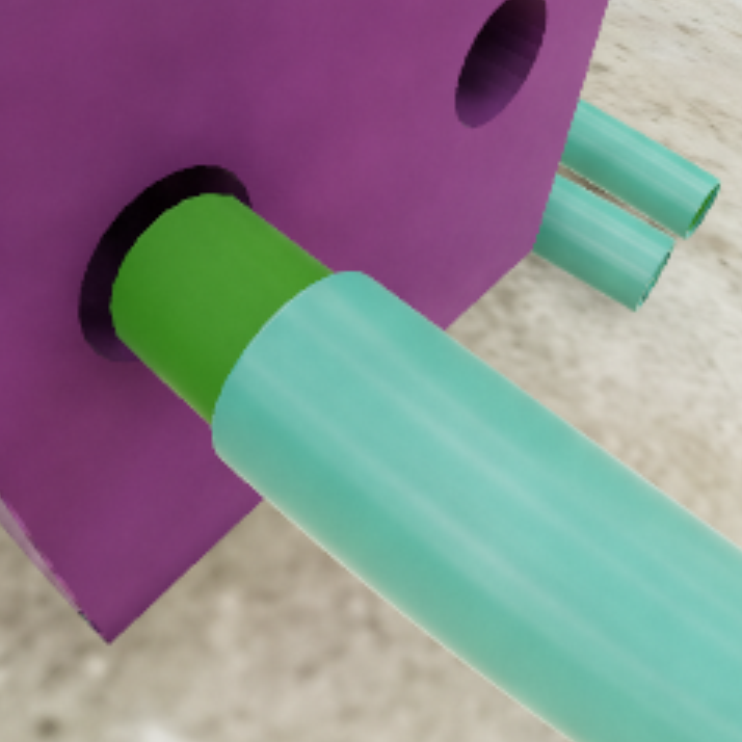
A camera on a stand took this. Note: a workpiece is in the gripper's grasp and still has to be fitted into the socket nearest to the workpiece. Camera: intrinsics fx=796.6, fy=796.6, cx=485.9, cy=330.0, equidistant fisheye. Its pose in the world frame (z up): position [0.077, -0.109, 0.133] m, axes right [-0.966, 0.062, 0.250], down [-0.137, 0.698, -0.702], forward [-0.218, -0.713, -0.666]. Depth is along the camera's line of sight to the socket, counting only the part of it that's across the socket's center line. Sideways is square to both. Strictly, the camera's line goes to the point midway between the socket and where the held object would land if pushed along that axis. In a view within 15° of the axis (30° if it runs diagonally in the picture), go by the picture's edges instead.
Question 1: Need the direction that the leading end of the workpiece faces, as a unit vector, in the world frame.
[0.79, -0.61, 0.05]
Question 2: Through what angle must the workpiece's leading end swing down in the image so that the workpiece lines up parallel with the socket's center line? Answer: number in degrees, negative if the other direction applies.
2
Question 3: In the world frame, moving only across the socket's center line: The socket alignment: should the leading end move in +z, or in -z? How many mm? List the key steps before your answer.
Move down in the image ≈ 0.4 mm, along [0.50, 0.64, -0.58]
Move away from the camera ≈ 1.7 mm, along [-0.36, -0.46, -0.81]
z: 0.4 × -0.58 + 1.7 × -0.81 = -1.6 mm
Final answer: -z, 1.6 mm
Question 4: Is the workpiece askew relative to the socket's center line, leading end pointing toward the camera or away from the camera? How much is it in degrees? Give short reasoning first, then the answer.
If it were straight, the workpiece would be seen about 54° from end-on
It's seen about 56° from end-on
Its back end leans 56 - 54 = 2° away from the camera, so its leading end points toward the camera
Final answer: toward, 2°
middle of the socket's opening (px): (170, 267)
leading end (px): (179, 269)
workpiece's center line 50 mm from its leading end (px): (554, 570)
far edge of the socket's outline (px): (216, 304)
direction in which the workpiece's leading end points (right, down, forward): [-0.79, -0.57, 0.23]
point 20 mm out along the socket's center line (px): (295, 367)
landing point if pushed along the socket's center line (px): (165, 258)
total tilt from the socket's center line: 3°
